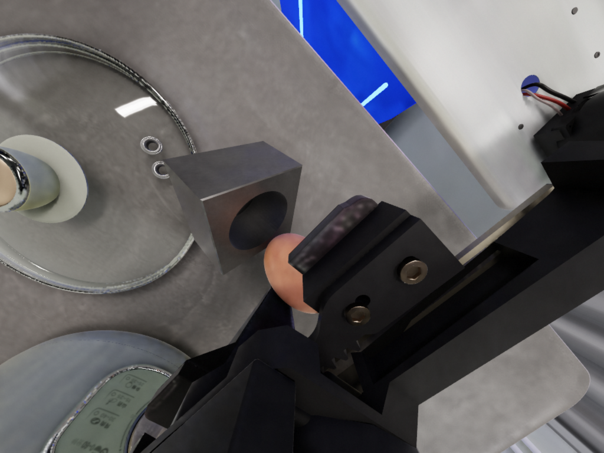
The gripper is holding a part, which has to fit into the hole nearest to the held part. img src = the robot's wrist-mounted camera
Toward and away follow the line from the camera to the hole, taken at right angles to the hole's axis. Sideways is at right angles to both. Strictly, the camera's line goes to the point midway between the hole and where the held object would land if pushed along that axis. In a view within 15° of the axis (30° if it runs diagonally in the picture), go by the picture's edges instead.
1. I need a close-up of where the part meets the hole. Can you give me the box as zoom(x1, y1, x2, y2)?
zoom(210, 170, 330, 290)
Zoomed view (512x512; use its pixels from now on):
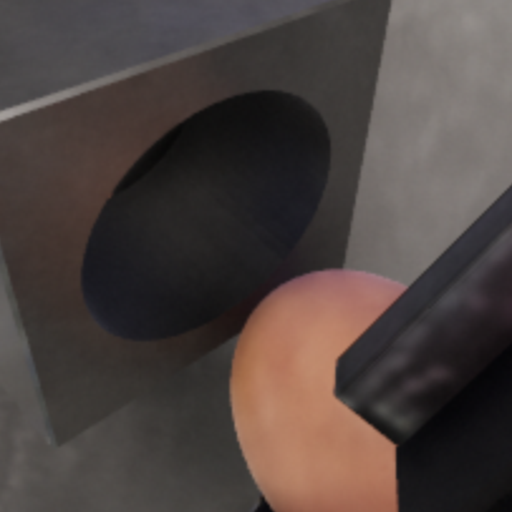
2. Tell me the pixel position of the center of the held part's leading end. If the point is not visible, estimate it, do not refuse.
[278, 297]
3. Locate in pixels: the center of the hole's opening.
[220, 223]
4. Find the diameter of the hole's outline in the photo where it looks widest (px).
305
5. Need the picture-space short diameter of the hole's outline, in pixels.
175
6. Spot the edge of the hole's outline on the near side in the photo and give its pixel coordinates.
[145, 151]
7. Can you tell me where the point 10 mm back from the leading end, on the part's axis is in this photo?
[310, 338]
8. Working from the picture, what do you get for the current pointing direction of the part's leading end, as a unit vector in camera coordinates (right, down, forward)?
[-0.62, -0.69, 0.37]
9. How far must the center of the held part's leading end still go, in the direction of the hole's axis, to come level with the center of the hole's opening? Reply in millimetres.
1.0 mm
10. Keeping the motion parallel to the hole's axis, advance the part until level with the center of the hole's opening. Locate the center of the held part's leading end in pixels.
[274, 294]
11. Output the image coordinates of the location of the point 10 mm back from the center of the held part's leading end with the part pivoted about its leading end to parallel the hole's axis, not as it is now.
[315, 332]
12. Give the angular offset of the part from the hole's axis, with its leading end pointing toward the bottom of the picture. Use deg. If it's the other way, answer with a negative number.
-8.1
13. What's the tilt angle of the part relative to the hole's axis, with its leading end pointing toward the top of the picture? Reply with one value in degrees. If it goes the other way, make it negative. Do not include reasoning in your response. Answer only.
8.1
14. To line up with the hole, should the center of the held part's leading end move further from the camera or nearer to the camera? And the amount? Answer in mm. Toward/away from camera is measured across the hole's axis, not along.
27.8 mm nearer
